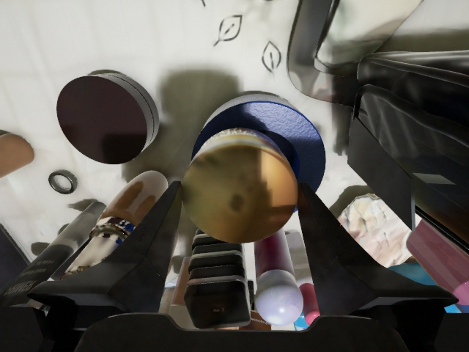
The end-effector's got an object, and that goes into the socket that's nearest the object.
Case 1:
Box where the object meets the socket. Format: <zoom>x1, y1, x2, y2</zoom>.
<zoom>140, 80, 360, 300</zoom>
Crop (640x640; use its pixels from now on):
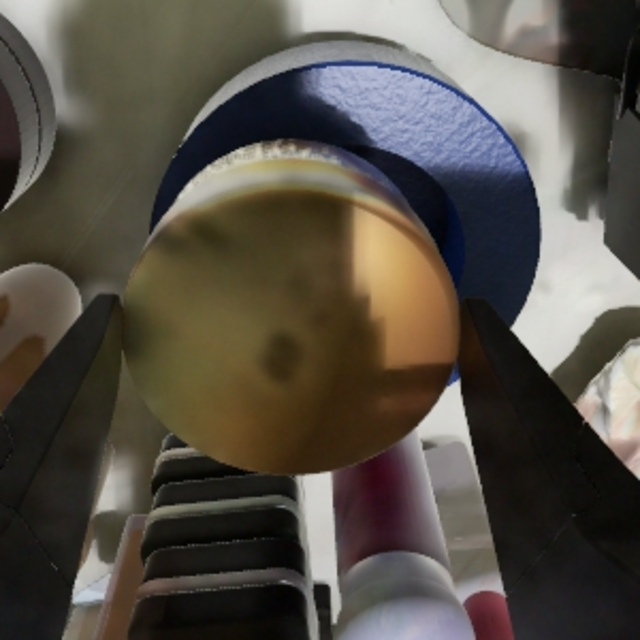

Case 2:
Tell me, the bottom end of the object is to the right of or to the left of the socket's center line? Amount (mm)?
left, 14.5 mm

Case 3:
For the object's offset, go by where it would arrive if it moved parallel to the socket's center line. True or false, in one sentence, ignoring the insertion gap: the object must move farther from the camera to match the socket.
True, it must move farther from the camera.

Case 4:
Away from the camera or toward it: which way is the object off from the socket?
toward

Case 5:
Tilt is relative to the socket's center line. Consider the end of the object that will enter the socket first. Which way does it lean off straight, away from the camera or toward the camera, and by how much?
Away from the camera, 2°

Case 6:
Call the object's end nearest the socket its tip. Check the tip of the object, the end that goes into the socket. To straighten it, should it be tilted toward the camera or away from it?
Toward the camera

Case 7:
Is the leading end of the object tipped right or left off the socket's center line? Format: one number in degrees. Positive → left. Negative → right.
0

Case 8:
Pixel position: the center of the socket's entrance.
(342, 262)

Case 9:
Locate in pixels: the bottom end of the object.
(290, 268)

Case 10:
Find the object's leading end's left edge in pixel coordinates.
(160, 277)

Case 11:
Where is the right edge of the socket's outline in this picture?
(464, 255)

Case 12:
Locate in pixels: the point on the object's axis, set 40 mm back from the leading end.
(289, 349)

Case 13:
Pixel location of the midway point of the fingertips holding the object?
(283, 309)

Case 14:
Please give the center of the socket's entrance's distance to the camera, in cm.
20.2 cm

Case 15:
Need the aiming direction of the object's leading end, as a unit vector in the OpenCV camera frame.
[0.02, -0.43, 0.90]

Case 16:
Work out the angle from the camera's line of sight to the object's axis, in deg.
24°

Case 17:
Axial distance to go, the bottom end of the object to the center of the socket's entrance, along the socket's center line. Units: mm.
24.8 mm

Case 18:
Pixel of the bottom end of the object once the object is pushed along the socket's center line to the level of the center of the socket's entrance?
(291, 231)

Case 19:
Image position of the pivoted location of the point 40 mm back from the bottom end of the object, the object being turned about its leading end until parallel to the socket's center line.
(288, 354)
